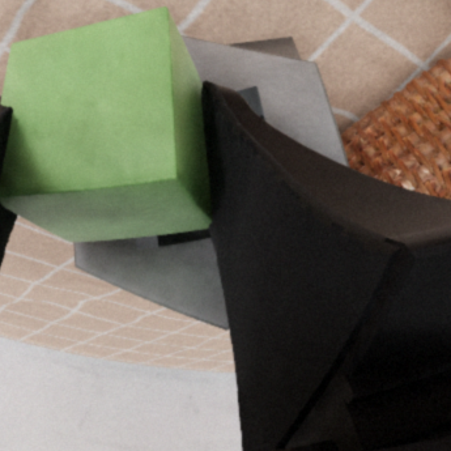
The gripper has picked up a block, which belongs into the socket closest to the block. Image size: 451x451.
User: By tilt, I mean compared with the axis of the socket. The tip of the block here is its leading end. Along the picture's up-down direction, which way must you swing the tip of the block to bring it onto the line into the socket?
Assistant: Upward
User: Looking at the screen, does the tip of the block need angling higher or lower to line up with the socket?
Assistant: Higher
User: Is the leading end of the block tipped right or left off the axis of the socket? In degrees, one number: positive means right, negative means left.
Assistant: 1.4
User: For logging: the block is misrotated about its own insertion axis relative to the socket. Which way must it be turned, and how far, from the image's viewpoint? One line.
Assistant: counterclockwise 3.4 degrees
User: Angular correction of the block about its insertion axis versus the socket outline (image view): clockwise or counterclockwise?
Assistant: counterclockwise
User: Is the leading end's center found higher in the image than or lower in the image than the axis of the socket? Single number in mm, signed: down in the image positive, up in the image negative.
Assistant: 1.6
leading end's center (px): (141, 168)
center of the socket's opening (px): (200, 167)
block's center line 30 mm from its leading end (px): (86, 110)
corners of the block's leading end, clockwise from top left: (76, 117), (207, 92), (221, 228), (71, 243)
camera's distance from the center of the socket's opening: 11.8 cm
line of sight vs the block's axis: 28.4°
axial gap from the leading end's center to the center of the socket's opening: 9.2 mm
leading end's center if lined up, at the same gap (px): (192, 156)
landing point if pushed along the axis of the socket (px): (152, 178)
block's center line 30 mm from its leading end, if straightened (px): (89, 121)
